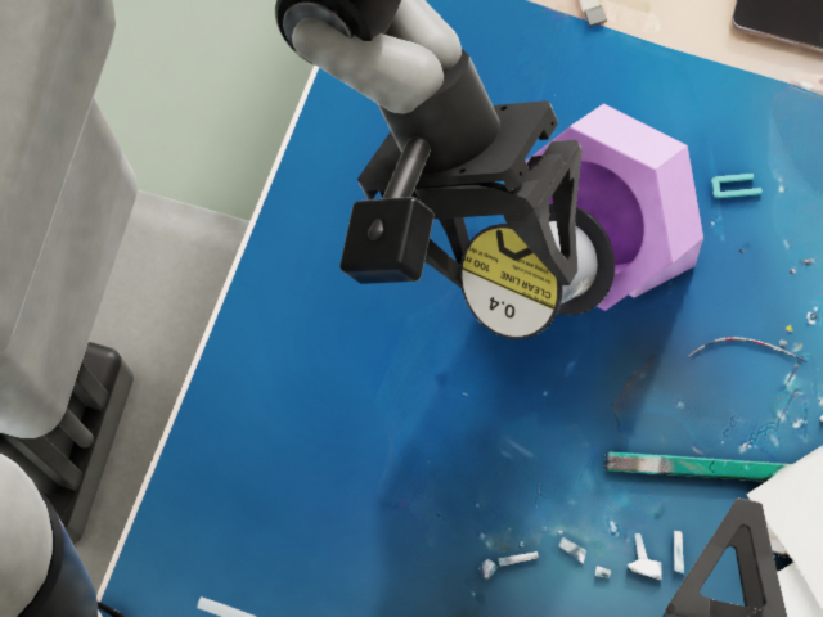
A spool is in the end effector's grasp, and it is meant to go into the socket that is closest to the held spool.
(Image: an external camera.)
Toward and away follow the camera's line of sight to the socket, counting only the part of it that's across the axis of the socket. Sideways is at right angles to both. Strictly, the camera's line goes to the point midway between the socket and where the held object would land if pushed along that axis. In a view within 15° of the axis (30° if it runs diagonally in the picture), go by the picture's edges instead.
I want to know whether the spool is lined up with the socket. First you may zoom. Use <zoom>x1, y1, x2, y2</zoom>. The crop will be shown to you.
<zoom>410, 70, 770, 430</zoom>
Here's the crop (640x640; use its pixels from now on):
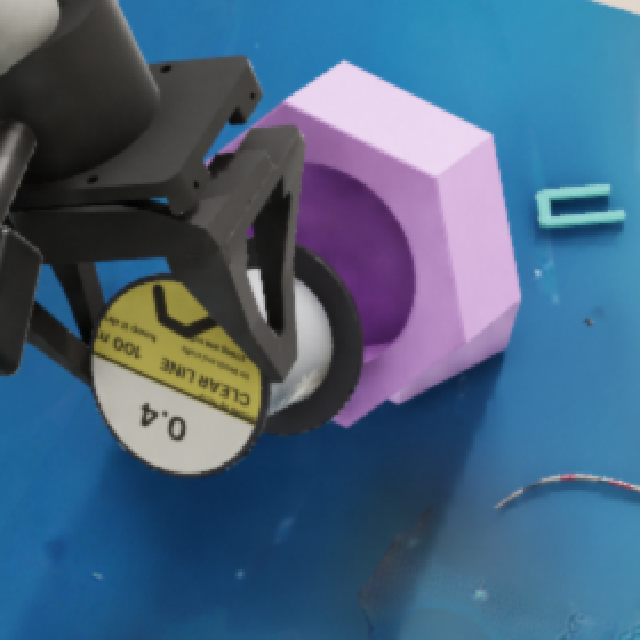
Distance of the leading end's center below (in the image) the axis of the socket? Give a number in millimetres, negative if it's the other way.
10.3
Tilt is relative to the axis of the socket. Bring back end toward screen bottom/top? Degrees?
Toward screen bottom, 7.9°
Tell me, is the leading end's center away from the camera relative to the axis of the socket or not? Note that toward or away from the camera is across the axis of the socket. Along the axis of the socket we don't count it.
Yes
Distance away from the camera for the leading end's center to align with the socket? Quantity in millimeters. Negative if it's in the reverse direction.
-21.3
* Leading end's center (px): [276, 334]
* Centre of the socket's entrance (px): [315, 266]
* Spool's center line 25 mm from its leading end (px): [237, 351]
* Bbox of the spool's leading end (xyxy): [189, 234, 364, 433]
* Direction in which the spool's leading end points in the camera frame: [0.56, -0.23, 0.80]
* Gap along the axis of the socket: 11.5 mm
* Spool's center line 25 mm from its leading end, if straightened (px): [243, 359]
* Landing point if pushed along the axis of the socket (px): [290, 323]
